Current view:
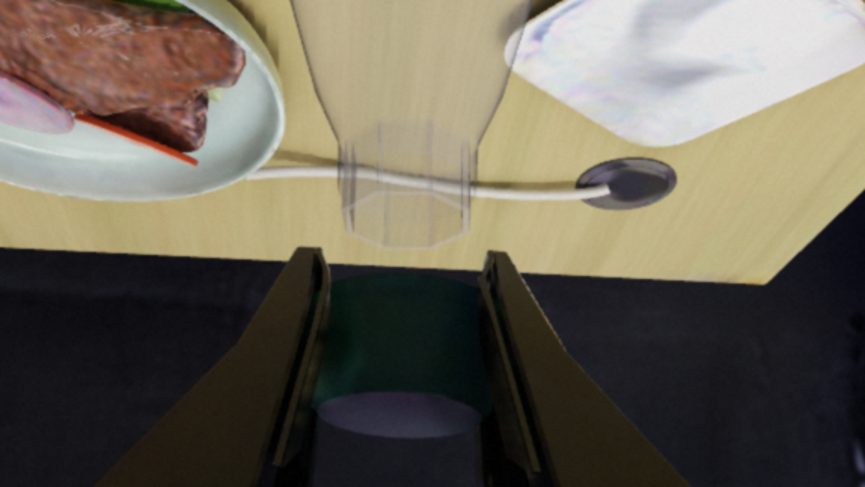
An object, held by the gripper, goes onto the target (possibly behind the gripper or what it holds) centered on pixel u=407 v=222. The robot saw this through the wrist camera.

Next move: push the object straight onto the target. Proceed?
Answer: Not yet. Swing the object's rear end 2 degrees right, pivoting on its leading end. Shift the object 3.0 mm away from the camera. Then push it straight on.

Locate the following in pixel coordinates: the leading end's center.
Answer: (405, 310)

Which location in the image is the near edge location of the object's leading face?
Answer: (406, 272)

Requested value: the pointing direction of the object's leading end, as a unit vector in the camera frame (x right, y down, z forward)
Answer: [0.04, -0.89, 0.45]

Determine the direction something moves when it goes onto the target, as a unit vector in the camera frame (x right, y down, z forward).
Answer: [0.00, -0.89, 0.45]

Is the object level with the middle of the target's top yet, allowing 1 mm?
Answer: No

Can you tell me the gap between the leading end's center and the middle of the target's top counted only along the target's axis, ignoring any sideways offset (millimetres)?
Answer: 18.8

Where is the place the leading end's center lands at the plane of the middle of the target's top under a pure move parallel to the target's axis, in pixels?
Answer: (407, 214)

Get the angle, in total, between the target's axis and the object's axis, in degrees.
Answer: 2
